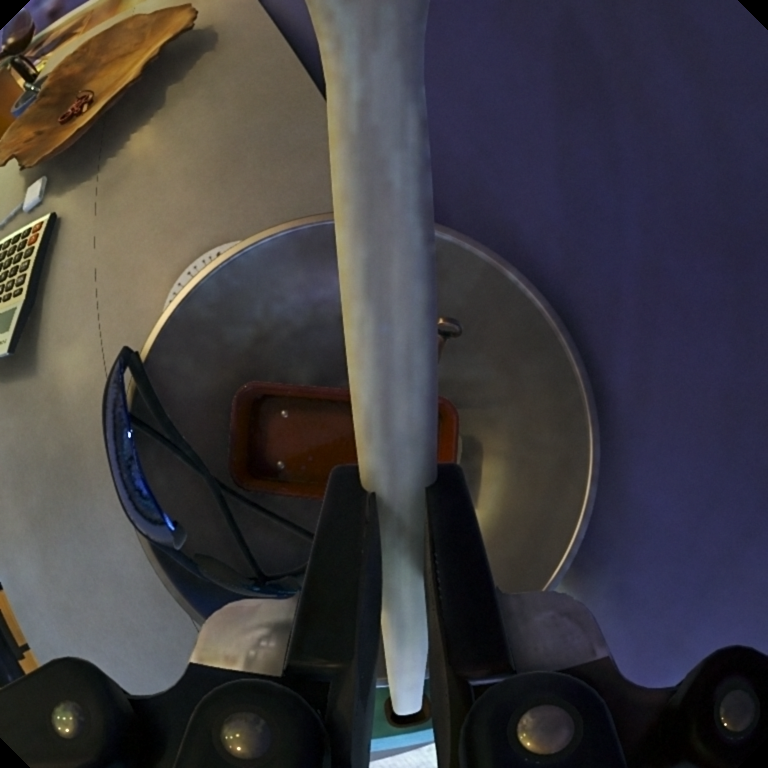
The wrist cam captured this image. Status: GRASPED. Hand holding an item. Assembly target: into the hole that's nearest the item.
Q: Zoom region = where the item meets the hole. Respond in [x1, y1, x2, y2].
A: [350, 660, 450, 760]
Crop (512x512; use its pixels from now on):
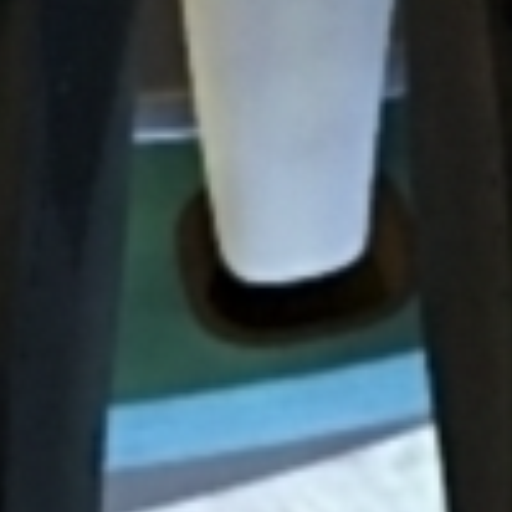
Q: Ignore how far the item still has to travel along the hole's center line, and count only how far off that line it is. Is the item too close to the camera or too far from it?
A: Too close
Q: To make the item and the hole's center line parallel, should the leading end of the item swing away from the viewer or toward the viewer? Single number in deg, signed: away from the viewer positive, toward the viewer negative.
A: 1.0
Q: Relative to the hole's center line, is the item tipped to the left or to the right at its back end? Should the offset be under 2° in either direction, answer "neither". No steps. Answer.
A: neither
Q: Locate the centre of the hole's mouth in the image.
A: (297, 251)
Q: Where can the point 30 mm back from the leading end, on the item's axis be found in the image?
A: (284, 110)
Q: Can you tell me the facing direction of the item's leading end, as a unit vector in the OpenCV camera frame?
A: [0.06, 0.93, 0.36]
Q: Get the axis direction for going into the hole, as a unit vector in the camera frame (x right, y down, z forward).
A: [0.05, 0.92, 0.38]
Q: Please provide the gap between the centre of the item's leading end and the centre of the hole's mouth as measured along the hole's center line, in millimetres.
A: 11.5 mm
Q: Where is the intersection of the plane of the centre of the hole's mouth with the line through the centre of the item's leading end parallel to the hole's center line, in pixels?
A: (292, 267)
